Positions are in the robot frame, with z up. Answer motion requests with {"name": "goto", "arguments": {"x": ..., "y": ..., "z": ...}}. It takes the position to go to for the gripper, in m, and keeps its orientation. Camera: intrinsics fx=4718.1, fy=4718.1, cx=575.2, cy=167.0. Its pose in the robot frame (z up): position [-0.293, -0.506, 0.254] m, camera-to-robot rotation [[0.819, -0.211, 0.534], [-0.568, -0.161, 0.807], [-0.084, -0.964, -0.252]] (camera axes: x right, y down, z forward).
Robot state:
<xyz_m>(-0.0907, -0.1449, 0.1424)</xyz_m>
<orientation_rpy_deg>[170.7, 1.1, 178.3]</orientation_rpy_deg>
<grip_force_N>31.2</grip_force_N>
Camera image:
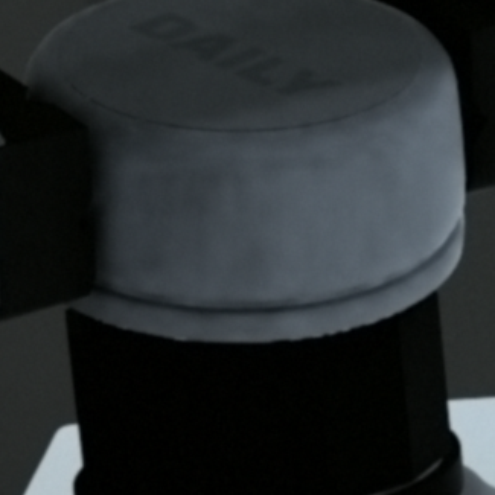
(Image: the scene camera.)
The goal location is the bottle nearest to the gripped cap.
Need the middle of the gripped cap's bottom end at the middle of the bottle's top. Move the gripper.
{"name": "goto", "arguments": {"x": -0.0903, "y": -0.1448, "z": 0.1367}}
